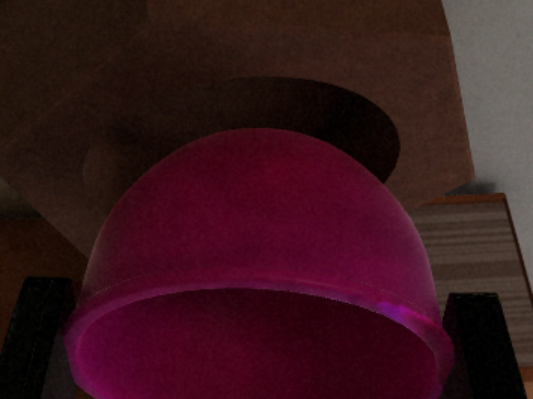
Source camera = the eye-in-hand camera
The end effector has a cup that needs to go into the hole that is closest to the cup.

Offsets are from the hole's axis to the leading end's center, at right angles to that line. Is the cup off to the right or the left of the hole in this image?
The right

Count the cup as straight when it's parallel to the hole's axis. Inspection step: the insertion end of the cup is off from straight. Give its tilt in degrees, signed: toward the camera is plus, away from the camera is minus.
-5°

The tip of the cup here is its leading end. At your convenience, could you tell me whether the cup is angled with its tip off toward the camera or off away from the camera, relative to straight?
Away

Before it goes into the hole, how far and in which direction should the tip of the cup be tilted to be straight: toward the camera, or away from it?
5° toward the camera

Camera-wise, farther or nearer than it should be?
Nearer

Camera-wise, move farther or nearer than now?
Farther

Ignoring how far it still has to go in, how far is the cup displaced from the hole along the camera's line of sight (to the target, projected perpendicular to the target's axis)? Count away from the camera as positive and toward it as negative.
-3.2 mm

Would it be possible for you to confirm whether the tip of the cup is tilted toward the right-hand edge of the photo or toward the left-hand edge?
It is tilted toward the right-hand edge.
